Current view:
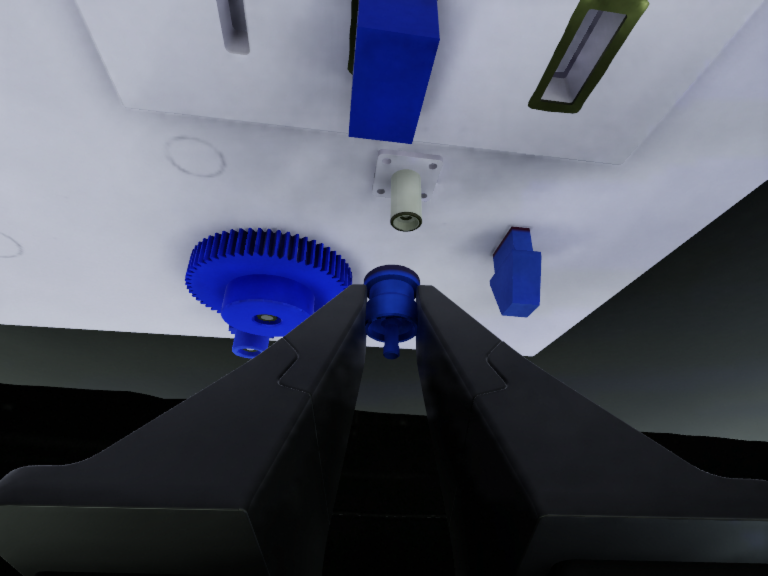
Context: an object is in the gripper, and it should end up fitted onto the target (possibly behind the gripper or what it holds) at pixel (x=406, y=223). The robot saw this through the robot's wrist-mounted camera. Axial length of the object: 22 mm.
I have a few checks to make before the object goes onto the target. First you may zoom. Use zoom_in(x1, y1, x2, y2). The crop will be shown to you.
zoom_in(260, 160, 520, 420)
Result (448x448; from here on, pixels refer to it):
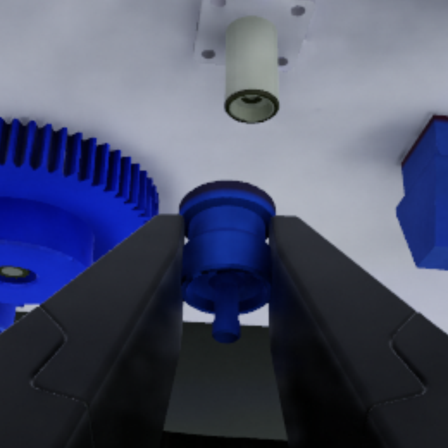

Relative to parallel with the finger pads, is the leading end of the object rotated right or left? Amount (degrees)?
0°

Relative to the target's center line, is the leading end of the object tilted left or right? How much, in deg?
0°

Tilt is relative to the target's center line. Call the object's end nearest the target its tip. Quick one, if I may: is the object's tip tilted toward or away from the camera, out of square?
Away

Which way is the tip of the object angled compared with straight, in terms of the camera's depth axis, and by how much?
Away from the camera, 10°

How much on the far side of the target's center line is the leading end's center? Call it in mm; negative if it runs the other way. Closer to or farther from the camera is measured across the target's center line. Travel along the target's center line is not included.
5

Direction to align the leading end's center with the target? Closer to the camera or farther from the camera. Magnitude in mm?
closer, 5 mm

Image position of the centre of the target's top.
[251, 108]

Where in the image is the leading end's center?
[227, 208]

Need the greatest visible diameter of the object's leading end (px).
97 px

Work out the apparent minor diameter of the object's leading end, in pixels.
59 px

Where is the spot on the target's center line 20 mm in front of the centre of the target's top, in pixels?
[253, 224]

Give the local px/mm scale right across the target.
6.5

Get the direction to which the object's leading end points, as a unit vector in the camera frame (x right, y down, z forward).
[0.02, -0.79, 0.61]

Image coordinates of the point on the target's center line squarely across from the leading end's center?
[252, 190]

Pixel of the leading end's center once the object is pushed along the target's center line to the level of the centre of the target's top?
[227, 129]
